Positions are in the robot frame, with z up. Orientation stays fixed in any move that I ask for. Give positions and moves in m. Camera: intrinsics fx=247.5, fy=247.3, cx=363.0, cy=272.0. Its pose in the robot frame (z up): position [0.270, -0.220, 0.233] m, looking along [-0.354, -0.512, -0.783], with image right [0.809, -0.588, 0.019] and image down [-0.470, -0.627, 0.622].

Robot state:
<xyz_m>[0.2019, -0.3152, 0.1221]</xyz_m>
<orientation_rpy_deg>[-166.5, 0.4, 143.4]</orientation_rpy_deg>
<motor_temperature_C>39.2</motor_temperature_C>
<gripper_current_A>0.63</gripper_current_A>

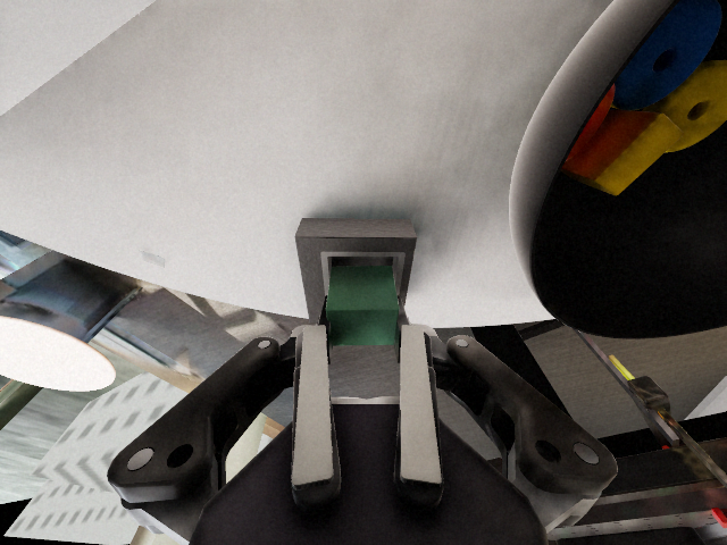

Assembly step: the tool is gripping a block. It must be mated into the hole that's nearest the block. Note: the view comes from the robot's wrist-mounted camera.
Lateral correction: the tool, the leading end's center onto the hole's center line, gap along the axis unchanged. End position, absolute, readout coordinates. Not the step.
[0.2040, -0.3131, 0.1221]
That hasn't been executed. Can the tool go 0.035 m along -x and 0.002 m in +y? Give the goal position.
[0.1669, -0.3132, 0.1221]
